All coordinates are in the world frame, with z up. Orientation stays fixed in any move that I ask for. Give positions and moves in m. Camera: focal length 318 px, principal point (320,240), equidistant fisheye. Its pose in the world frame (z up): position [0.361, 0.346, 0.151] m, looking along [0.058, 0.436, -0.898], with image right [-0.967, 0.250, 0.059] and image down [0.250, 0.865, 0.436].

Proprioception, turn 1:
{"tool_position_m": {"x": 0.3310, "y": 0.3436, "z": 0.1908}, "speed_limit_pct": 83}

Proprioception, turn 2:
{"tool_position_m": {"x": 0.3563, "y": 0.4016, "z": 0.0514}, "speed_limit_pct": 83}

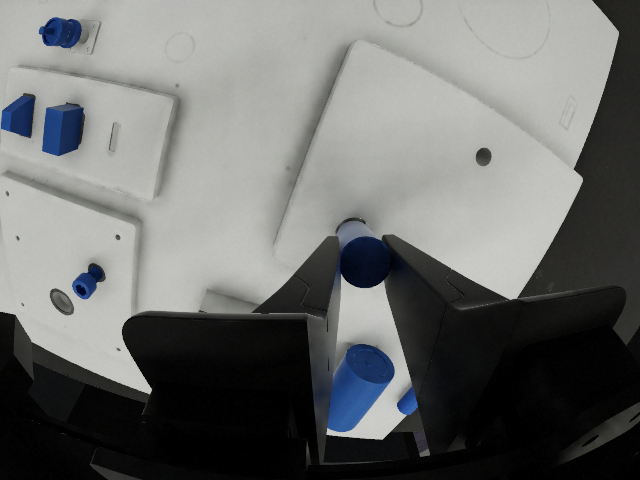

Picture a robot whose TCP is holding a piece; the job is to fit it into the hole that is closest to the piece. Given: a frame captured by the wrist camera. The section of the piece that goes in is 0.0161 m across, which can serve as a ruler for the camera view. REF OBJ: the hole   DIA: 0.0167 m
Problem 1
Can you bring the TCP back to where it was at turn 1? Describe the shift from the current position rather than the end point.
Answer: {"x": -0.0253, "y": -0.0580, "z": 0.1394}
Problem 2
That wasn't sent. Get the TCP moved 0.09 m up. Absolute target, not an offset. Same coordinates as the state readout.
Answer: {"x": 0.3563, "y": 0.4016, "z": 0.1414}
